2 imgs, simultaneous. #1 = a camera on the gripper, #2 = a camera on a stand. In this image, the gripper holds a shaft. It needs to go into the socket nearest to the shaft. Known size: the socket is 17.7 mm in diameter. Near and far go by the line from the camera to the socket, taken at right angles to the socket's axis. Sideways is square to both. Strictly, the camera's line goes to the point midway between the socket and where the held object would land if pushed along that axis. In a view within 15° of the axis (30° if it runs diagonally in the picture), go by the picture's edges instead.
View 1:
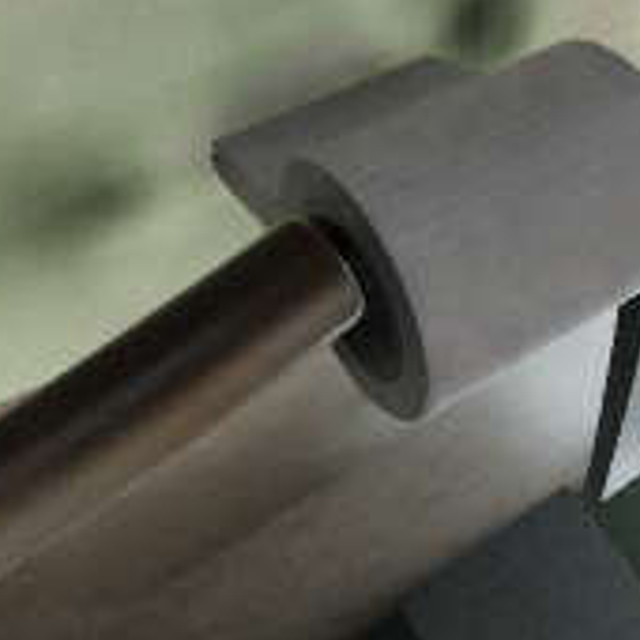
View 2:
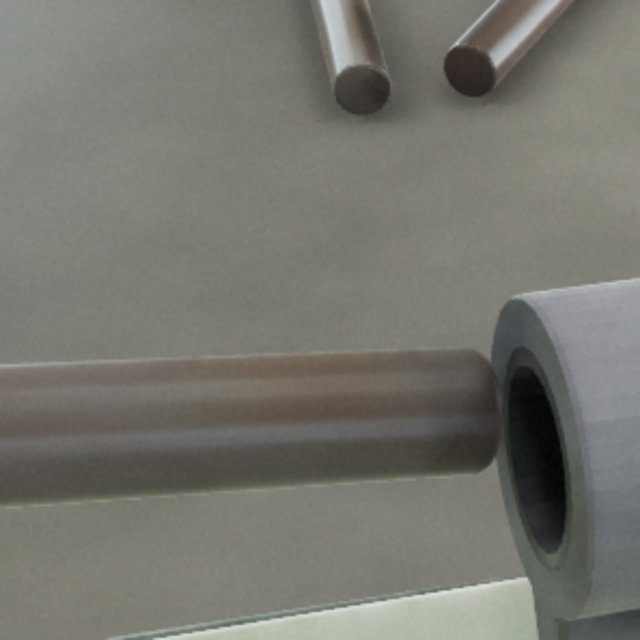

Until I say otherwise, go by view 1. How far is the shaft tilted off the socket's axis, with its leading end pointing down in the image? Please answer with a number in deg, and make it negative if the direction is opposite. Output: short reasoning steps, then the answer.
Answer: Leading end at (326, 265)
30 mm back along its center line: (66, 450)
If it were straight, that would be at (32, 390)
The difference has a component of 68.2 px down in the image
At about 11.05 px/mm, that's 68.2 / 11.05 = 6.2 mm
Its back end leans asin(6.2 / 30) = 12° that way, so its leading end points up in the image
So: -12
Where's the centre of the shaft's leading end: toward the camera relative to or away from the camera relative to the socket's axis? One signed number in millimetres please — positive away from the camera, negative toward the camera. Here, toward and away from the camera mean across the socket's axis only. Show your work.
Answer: View 1: leading end at (326, 265), socket at (348, 292)
View 2: leading end at (479, 410), socket at (536, 459)
Let g be the gap along the axis, d the offset away from view 1's camera, and s the offset downward in view 1
s ≈ -3.4 mm
In view 1 it looks 0.7 mm out along the axis: 0.95 g + 0.32 d + 0.01 s = 0.7
In view 2 it looks -5.4 mm across the axis (down is positive): 0.93 d - 0.36 s = -5.4
Solving: g = 3.2 mm, d = -7.1 mm
So: -7.1
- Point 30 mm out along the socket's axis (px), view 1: (77, 411)
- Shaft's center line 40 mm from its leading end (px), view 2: (58, 433)
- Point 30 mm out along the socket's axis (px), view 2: (214, 509)
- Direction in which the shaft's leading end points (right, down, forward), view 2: [0.88, -0.10, 0.46]
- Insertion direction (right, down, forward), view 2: [0.94, -0.17, 0.28]
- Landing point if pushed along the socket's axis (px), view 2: (511, 405)
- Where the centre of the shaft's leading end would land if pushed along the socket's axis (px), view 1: (355, 251)
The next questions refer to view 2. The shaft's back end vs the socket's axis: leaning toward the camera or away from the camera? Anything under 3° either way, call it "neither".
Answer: Toward
